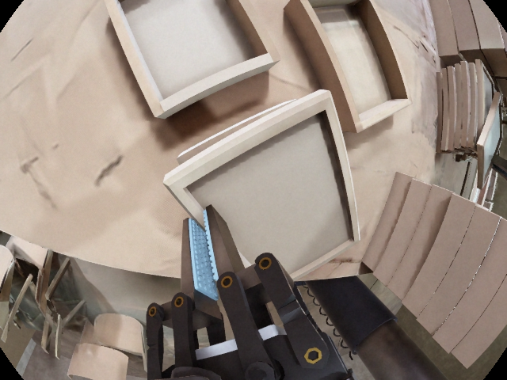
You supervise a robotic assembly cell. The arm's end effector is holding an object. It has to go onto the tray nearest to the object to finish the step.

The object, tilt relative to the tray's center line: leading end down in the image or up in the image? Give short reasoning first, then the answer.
Leading end at [288, 214]
10 mm back along its center line: [292, 221]
If it were straight, that would be at [292, 219]
The difference has a component of 2.2 px down in the image
At about 1.04 px/mm, that's 2.2 / 1.04 = 2.1 mm
Its rear end leans asin(2.1 / 10) = 12° that way, so its leading end points up in the image
Answer: up
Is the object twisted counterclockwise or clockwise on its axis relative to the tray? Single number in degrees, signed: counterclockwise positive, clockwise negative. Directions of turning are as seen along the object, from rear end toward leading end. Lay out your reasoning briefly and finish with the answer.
Across its leading end, its midline runs from [226, 248] to [346, 179]
Matched to the tray, that would run from [224, 245] to [346, 183]
So it's rolled about 4° counterclockwise
Answer: 4
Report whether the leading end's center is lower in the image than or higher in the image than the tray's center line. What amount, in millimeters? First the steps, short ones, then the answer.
Leading end at [288, 214], tray at [276, 204]
Gap along the axis ≈ 31.2 mm
Pushed straight on, it lands at [276, 202]
Its miss has a component of 1.6 px up in the image
Scale that way ≈ 0.9 px/mm
Offset = 1.6 / 0.9 = 1.8 mm
Answer: 1.8 mm higher
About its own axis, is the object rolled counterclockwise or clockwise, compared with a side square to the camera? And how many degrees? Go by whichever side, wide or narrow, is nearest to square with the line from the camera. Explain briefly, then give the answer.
Across its leading end, its midline runs from [226, 248] to [346, 179]
Square to the camera, that would run from [229, 251] to [345, 175]
So it's rolled about 5° clockwise
Answer: 5° clockwise
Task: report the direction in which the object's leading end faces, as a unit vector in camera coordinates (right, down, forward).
[-0.24, -0.49, 0.84]
